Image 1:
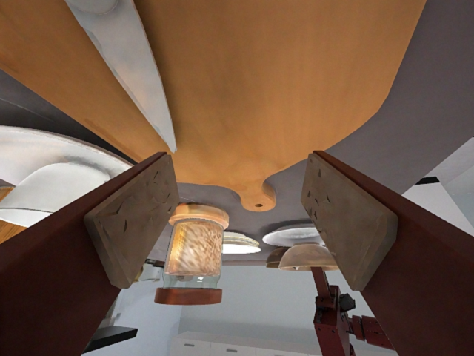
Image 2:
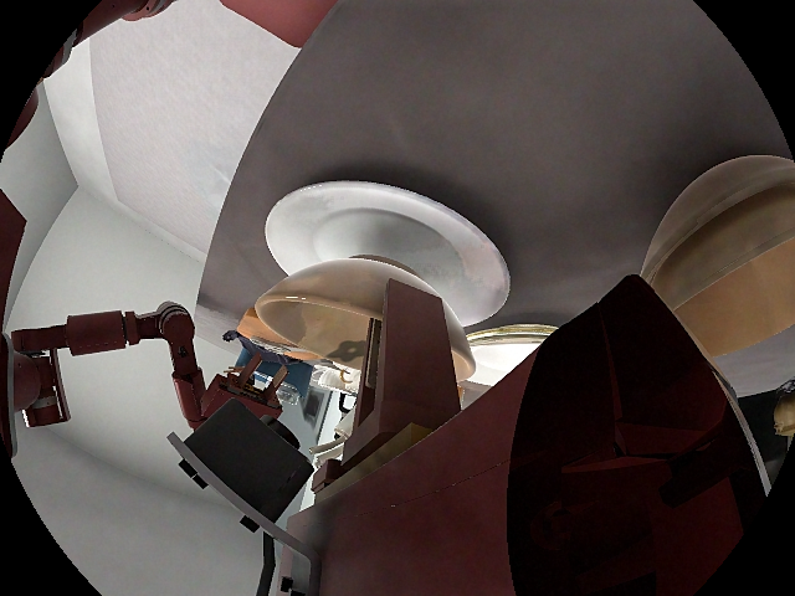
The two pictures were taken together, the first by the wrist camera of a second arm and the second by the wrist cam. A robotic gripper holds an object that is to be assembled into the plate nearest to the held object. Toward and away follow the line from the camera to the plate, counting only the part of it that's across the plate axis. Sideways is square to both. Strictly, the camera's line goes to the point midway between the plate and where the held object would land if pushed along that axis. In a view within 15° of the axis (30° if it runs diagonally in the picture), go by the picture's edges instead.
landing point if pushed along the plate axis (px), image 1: (305, 240)
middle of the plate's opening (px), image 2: (380, 279)
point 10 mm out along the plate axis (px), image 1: (303, 244)
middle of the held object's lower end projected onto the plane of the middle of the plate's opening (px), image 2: (385, 270)
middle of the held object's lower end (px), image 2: (382, 281)
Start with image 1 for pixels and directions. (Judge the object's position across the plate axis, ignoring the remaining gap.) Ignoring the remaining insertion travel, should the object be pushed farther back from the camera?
No.
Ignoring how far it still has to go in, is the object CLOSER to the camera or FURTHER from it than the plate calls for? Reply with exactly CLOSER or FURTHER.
FURTHER
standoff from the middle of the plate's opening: 8 mm
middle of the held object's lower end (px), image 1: (305, 244)
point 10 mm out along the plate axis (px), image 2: (376, 292)
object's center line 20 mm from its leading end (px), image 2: (374, 308)
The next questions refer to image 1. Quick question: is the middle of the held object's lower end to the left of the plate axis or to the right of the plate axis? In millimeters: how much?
right, 5 mm
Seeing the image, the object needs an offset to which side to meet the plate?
The left
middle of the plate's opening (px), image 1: (302, 239)
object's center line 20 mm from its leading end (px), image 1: (307, 254)
